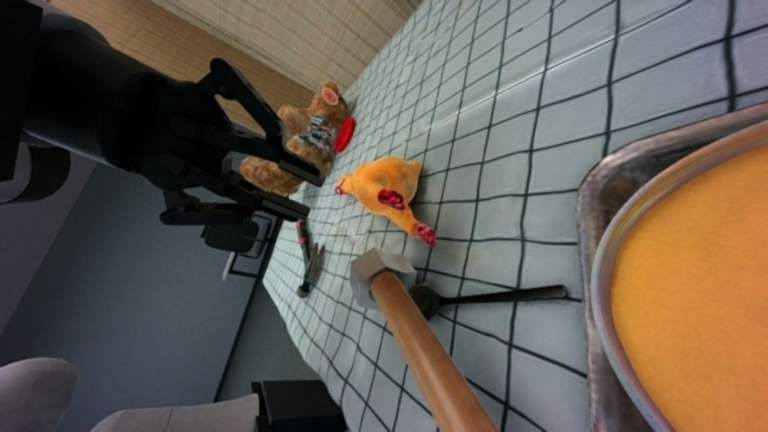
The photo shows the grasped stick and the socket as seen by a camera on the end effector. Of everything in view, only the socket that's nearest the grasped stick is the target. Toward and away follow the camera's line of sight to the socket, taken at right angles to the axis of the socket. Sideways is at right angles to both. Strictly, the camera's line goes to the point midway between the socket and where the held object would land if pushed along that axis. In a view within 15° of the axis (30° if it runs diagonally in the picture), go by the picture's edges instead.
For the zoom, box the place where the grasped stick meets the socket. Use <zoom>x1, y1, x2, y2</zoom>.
<zoom>320, 220, 470, 370</zoom>
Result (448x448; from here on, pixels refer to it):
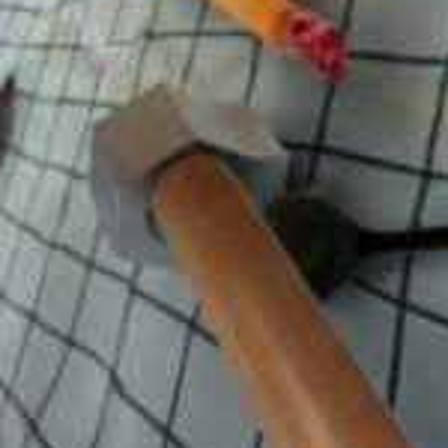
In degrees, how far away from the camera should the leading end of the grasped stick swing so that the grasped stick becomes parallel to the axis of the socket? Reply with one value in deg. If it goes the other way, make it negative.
1
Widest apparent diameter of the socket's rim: 94 px
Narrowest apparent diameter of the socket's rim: 66 px
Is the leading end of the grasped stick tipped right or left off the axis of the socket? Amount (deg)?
0 deg
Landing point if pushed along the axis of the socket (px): [186, 180]
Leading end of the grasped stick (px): [191, 189]
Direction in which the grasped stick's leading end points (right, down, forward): [-0.37, -0.41, 0.83]
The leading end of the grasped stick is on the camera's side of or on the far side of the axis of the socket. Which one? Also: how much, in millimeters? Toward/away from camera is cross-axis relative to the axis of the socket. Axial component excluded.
Camera's side, 11.7 mm
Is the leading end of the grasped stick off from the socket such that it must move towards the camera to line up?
No
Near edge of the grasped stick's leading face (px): [176, 161]
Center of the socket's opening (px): [189, 209]
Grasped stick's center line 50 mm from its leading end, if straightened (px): [261, 313]
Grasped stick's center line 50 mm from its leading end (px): [263, 314]
